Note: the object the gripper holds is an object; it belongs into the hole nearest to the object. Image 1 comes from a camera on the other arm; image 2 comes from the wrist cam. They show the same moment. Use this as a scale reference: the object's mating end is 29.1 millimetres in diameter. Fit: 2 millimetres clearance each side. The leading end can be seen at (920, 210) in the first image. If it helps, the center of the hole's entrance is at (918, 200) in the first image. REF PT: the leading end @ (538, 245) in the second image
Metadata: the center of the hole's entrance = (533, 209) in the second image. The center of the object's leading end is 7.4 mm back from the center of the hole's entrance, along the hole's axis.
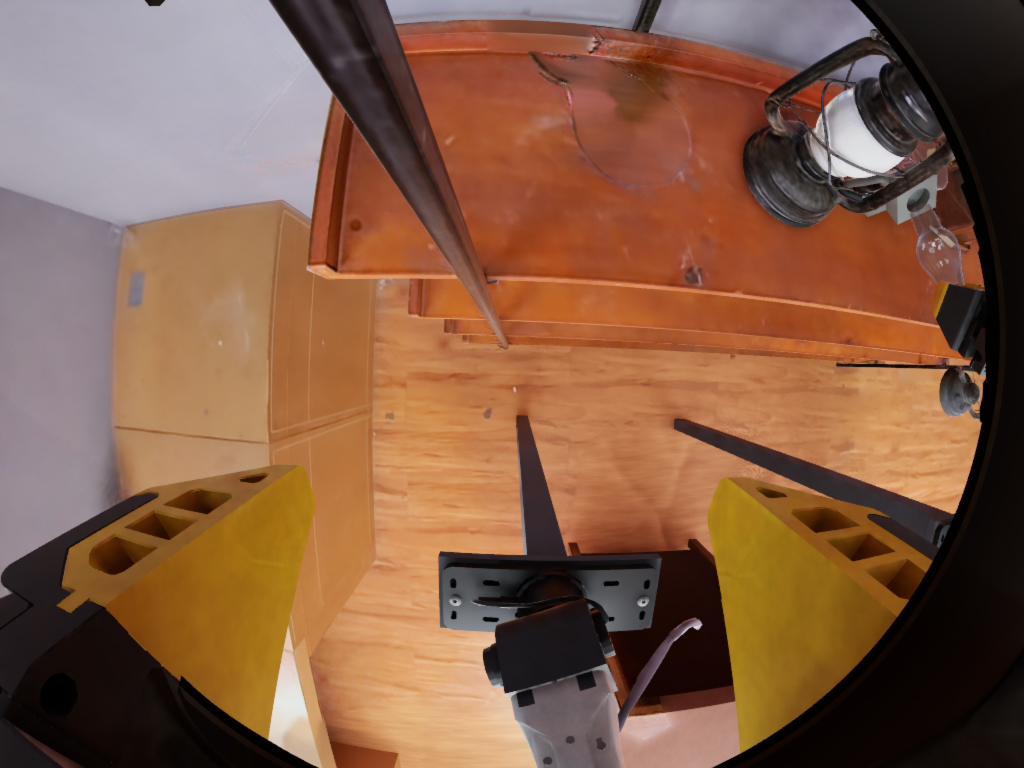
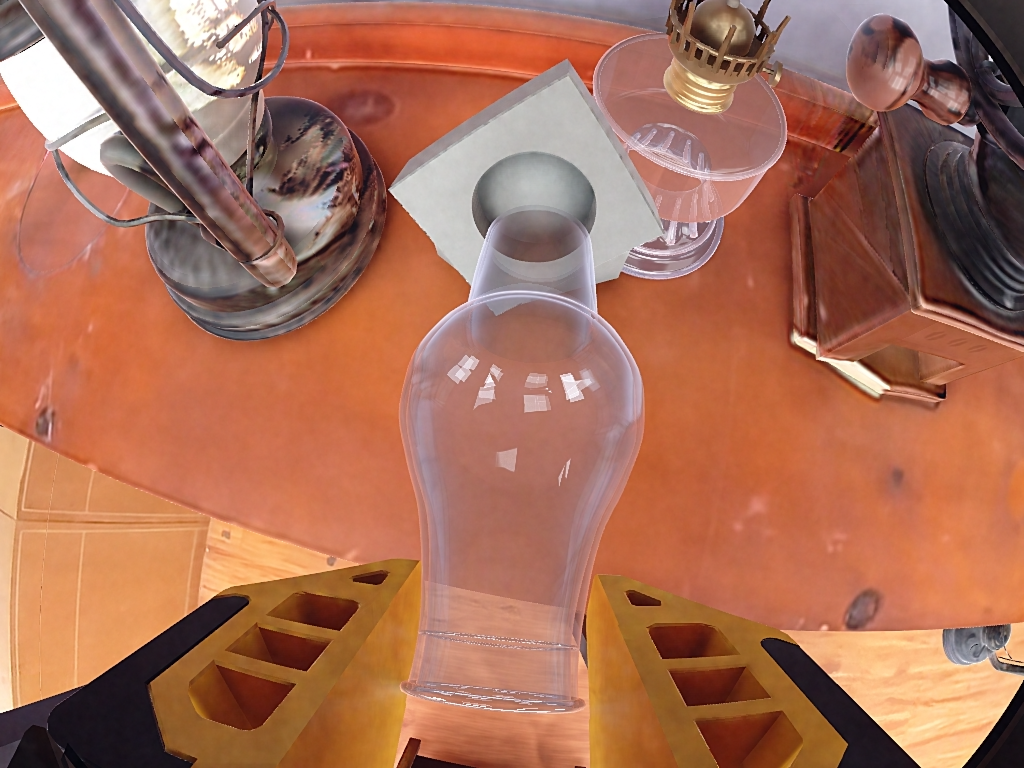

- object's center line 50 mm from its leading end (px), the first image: (939, 252)
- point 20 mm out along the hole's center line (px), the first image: (928, 213)
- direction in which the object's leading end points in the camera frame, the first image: [-0.06, -0.96, 0.28]
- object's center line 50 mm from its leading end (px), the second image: (522, 416)
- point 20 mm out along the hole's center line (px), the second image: (530, 246)
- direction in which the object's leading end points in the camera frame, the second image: [0.09, -0.85, 0.52]
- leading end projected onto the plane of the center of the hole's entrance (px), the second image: (539, 232)
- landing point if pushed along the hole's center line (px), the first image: (916, 205)
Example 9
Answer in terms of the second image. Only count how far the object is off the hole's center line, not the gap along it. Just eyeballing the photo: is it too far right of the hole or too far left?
It's too far right.
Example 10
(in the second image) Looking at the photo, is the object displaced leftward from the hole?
No
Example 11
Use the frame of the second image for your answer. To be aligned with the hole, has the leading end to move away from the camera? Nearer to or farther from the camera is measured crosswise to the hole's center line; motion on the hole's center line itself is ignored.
no
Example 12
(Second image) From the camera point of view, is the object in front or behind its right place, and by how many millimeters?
Behind, 6.7 mm
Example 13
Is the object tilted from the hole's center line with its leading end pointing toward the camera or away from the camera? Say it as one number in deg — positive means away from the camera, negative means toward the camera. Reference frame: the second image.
-14
